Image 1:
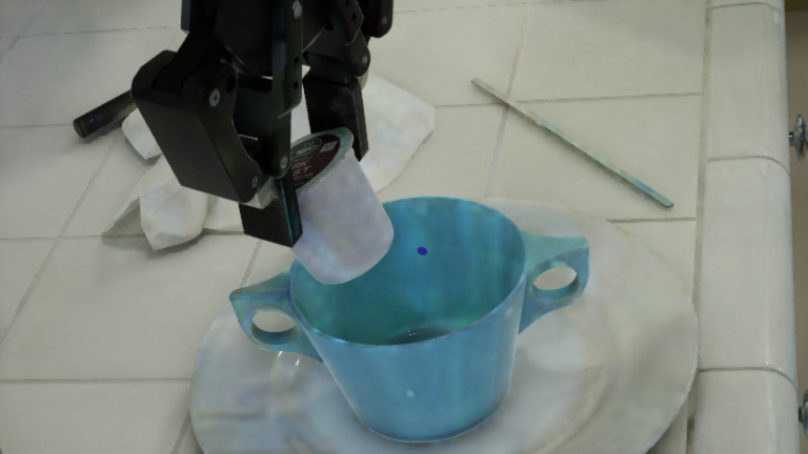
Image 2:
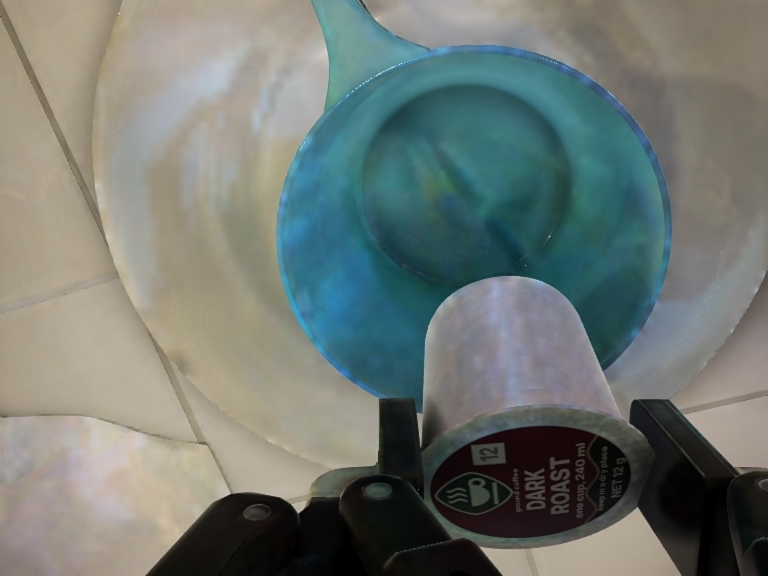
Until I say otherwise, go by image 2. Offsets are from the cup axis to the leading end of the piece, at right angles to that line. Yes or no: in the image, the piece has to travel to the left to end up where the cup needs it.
Yes
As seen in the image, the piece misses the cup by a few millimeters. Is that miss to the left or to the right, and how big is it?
To the right, 4.7 mm
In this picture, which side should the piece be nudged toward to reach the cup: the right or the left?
It should be nudged toward the left.
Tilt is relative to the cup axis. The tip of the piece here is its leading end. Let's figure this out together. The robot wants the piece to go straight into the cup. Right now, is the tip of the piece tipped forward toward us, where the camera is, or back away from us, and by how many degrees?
Forward toward us, 21 degrees.
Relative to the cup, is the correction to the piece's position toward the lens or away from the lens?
Toward the lens
